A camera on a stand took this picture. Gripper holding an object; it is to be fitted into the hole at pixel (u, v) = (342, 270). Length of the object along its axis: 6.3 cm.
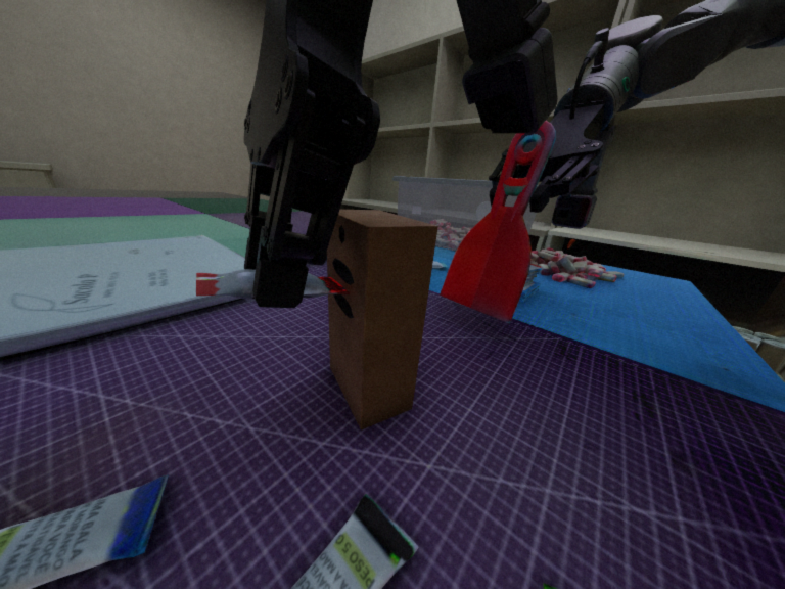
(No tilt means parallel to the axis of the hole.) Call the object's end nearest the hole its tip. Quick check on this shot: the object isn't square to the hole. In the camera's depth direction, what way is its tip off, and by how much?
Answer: Away from the camera, 7°

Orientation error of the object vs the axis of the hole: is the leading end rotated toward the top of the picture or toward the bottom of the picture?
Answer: Down

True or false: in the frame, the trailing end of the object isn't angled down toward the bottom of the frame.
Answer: True

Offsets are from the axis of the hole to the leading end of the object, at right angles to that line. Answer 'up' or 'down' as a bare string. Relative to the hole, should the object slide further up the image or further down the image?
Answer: up

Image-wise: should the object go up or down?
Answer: Up

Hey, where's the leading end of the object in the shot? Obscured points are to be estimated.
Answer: (339, 285)

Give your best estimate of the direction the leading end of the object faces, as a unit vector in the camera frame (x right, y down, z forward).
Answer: [0.81, -0.01, 0.59]

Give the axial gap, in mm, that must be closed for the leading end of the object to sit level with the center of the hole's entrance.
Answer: 1.3 mm

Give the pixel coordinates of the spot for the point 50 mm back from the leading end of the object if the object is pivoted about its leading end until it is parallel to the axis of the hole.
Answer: (233, 298)

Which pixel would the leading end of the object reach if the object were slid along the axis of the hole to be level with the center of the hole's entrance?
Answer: (342, 284)

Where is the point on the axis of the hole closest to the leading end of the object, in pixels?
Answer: (339, 270)
